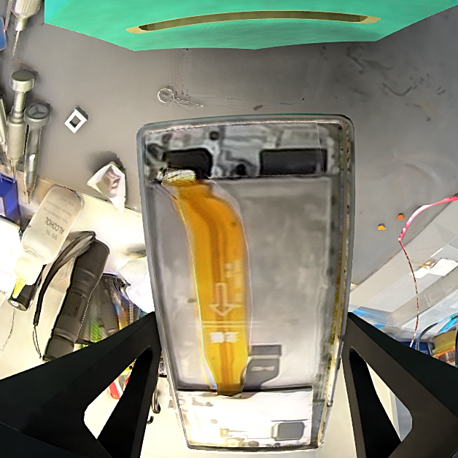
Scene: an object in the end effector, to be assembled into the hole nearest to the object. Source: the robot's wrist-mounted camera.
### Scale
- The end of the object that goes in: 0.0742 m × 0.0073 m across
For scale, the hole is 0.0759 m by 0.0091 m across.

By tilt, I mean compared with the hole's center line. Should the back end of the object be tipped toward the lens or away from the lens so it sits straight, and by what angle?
Away from the lens, 10.3°

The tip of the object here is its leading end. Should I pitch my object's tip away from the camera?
No.

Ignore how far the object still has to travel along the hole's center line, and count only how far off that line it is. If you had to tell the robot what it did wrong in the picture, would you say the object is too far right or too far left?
I'd say it's too far left.

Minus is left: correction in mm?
5 mm
